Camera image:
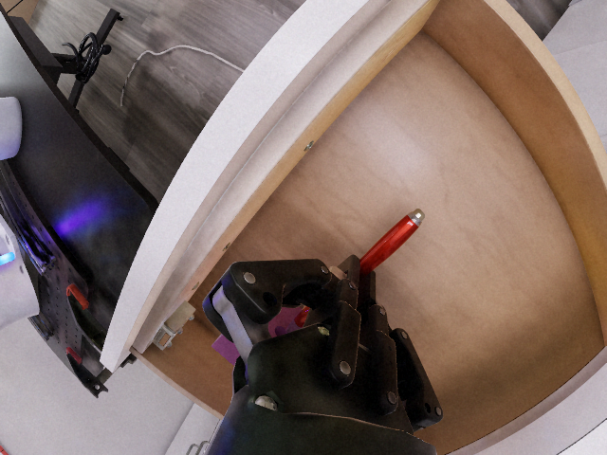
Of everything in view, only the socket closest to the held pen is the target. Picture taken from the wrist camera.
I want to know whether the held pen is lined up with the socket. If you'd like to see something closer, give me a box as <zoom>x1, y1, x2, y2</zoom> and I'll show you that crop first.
<zoom>250, 290, 350, 390</zoom>
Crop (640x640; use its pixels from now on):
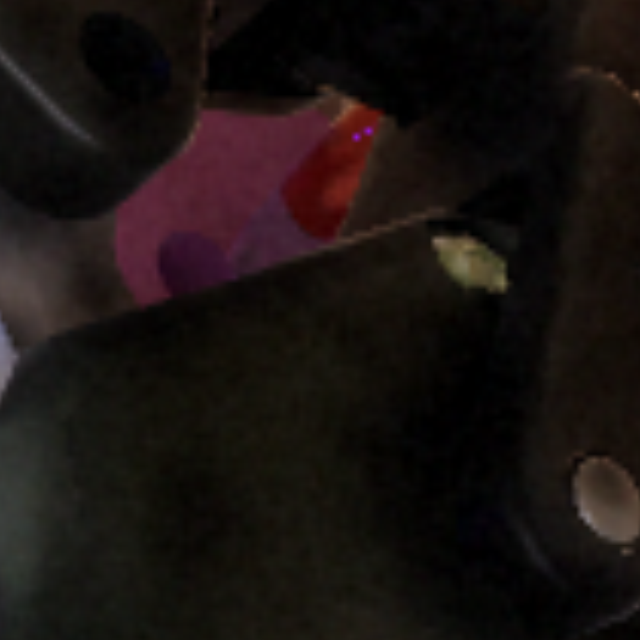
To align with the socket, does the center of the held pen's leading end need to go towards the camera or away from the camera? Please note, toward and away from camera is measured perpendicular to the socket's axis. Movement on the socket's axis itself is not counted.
Towards
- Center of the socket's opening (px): (202, 277)
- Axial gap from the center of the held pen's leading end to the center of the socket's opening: 3 mm
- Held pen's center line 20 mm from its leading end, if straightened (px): (339, 186)
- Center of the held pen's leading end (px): (236, 268)
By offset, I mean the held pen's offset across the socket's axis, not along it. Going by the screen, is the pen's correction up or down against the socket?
The correction is up on the screen.
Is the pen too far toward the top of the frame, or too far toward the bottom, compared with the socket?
Too far toward the bottom
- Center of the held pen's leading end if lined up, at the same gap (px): (214, 267)
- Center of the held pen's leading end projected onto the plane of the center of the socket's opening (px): (224, 278)
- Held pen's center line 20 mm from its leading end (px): (340, 186)
